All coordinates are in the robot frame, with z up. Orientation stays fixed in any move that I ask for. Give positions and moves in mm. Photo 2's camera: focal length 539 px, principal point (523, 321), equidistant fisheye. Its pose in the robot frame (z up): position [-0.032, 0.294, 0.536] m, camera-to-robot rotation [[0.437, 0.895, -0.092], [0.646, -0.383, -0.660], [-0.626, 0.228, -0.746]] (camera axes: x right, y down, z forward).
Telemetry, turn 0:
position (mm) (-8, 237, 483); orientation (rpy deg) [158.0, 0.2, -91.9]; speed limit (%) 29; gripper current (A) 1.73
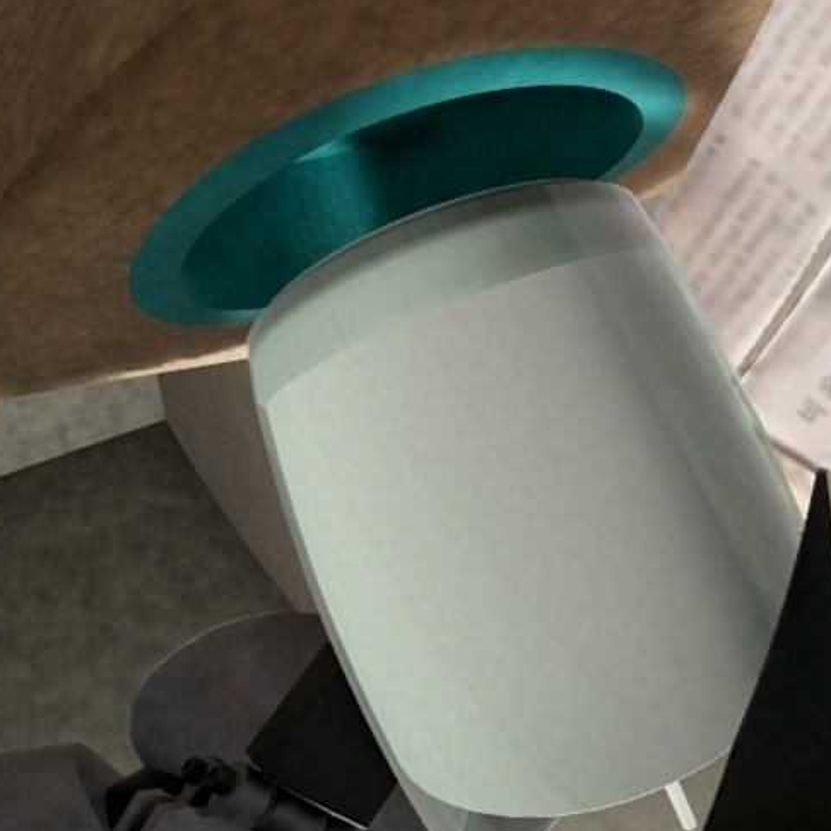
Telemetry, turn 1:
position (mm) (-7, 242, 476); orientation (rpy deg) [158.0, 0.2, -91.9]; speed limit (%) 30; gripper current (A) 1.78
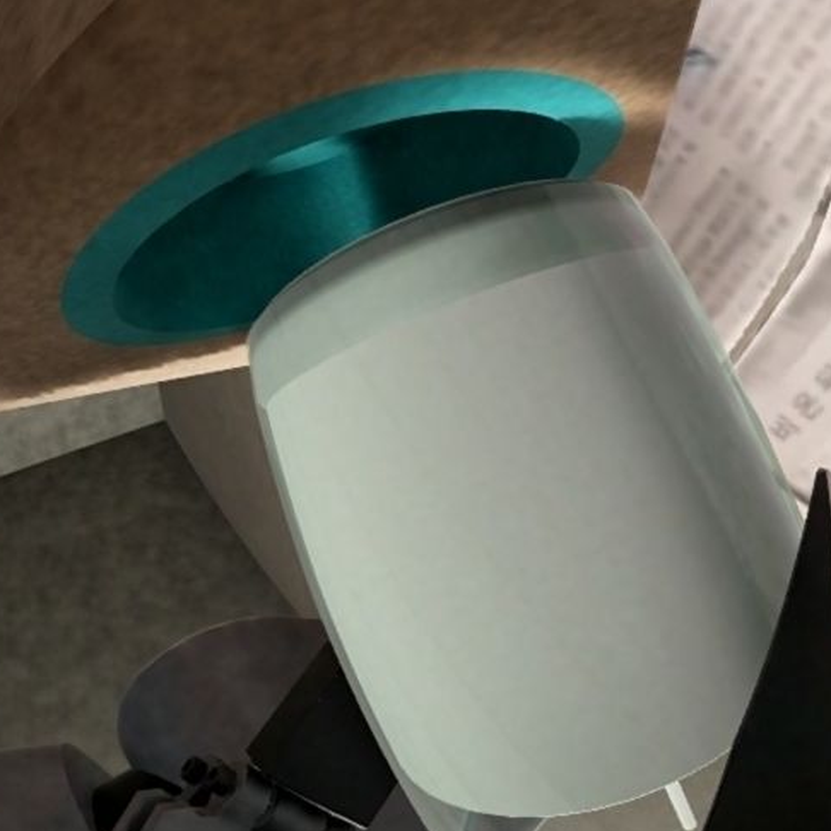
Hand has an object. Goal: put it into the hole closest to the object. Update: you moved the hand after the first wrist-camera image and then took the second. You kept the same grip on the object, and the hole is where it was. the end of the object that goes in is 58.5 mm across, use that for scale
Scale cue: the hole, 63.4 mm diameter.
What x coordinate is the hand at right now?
-7
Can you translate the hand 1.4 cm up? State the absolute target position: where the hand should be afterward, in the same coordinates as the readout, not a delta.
(-7, 242, 490)
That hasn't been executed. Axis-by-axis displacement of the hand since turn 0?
(1, 5, -7)
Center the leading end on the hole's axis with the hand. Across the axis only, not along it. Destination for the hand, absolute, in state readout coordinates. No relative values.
(-8, 236, 484)
